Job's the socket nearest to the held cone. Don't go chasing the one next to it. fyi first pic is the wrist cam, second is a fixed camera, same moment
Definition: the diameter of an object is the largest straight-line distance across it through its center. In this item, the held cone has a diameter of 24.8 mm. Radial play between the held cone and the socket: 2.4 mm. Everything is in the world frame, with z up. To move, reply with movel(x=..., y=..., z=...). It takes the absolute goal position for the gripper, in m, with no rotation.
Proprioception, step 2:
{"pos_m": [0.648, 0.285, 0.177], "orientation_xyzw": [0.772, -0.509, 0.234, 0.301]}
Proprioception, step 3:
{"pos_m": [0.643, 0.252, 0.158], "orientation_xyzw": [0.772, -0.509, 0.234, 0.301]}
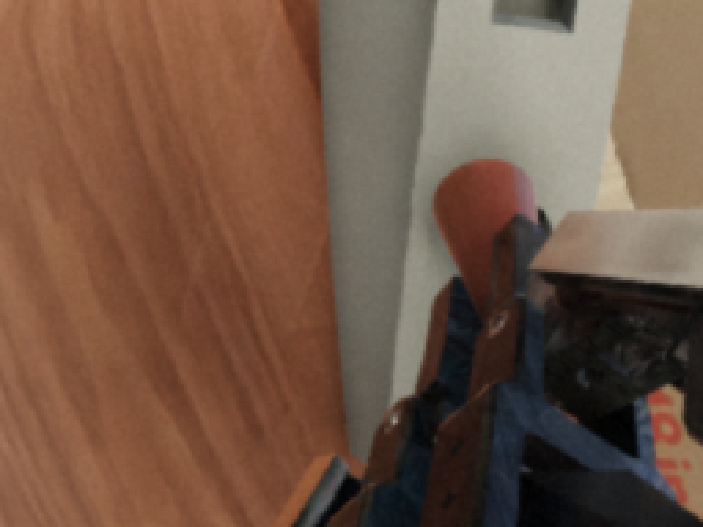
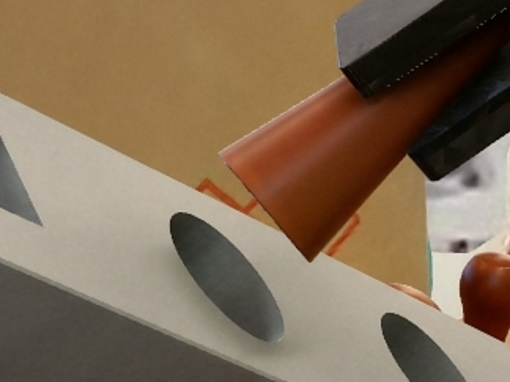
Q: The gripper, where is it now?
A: [0.643, 0.252, 0.158]
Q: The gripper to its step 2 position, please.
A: movel(x=0.648, y=0.285, z=0.177)
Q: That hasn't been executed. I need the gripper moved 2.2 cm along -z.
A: movel(x=0.643, y=0.252, z=0.136)
